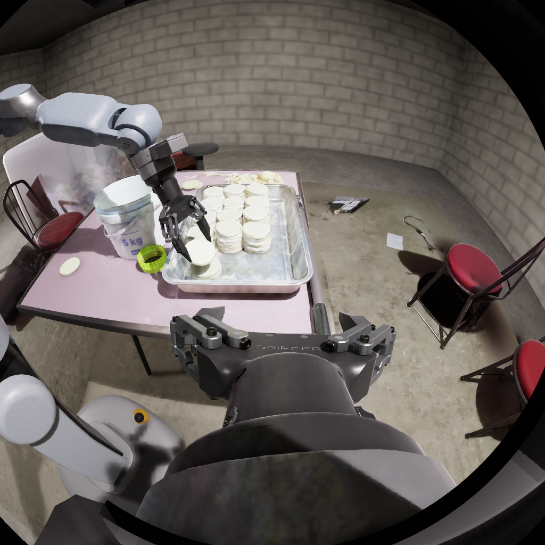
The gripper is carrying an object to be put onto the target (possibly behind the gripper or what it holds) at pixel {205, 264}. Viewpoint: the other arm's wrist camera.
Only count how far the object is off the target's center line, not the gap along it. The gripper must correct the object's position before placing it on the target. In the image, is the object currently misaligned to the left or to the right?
To the left
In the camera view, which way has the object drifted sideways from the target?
To the left
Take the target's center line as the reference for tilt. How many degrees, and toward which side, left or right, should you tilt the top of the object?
8.8 degrees, left
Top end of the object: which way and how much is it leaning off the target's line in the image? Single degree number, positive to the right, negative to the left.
8.8°
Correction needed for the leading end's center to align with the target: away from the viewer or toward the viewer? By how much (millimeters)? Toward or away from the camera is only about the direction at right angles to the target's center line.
Can't tell exactly from this view: somewhere between 7 mm toward and 9 mm away. I'd look again from closer, or from another side.
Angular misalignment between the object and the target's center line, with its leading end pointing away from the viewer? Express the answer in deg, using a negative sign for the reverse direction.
9.6
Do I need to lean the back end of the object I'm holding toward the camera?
No.
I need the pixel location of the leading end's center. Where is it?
(199, 253)
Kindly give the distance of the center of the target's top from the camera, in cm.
60.5 cm
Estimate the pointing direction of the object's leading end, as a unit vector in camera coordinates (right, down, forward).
[-0.23, 0.62, 0.75]
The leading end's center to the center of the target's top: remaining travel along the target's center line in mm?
Can't tell exactly at this size: about 3 to 64 mm. A closer look would settle it.
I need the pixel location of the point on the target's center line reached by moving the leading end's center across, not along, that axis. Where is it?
(202, 250)
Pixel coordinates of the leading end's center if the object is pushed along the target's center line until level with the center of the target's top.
(202, 266)
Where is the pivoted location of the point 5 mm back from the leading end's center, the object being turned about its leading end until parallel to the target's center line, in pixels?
(199, 251)
